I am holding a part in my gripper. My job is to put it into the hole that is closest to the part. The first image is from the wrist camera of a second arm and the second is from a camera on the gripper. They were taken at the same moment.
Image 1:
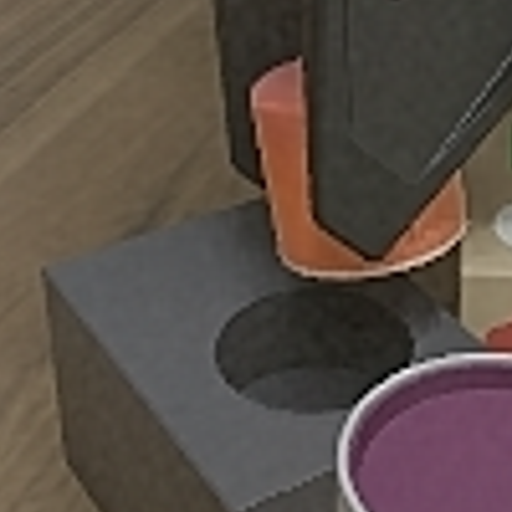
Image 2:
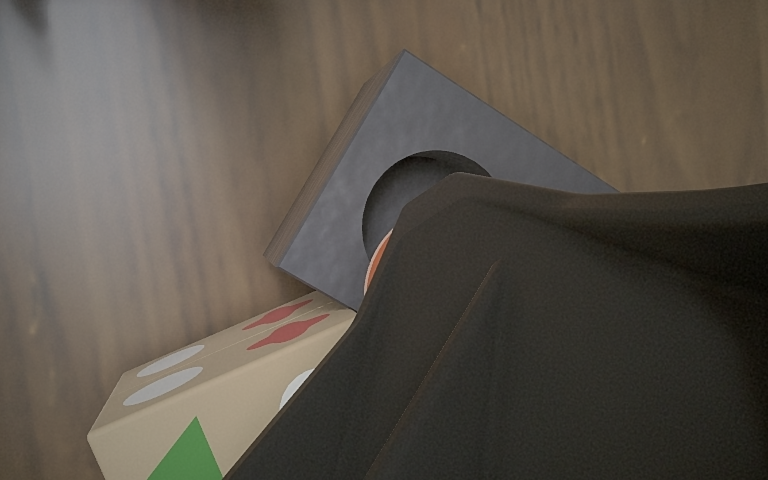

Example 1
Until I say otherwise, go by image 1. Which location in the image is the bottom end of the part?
(373, 236)

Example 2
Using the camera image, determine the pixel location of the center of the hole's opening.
(314, 346)

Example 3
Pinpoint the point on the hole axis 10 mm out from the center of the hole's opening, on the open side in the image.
(314, 290)

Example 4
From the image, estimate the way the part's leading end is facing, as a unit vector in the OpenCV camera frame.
[0.14, 0.94, 0.32]

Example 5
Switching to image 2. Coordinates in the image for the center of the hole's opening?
(437, 227)

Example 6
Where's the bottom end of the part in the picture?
(437, 289)

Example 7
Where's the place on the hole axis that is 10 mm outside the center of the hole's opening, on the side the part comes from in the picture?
(453, 228)

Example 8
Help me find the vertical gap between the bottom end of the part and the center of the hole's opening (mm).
14.4 mm

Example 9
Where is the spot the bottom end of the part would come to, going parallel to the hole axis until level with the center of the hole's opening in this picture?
(415, 281)

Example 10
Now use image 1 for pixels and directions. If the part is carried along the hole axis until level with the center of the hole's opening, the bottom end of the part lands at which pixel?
(372, 316)

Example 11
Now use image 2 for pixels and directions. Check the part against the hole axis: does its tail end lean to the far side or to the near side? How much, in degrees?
far side, 14°

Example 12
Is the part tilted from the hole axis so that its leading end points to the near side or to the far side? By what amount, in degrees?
near side, 14°

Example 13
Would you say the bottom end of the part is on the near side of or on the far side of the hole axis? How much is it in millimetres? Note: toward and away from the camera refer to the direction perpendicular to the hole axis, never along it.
near side, 2.1 mm

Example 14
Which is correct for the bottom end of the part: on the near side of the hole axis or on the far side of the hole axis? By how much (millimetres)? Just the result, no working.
near side, 2.1 mm

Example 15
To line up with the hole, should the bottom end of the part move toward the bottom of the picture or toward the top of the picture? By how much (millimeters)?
up, 10.8 mm

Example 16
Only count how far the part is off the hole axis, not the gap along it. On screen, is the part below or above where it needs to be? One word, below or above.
below

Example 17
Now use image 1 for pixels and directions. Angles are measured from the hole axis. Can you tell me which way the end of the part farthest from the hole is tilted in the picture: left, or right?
Left

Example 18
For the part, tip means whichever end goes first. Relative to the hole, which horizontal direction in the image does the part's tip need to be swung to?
Left
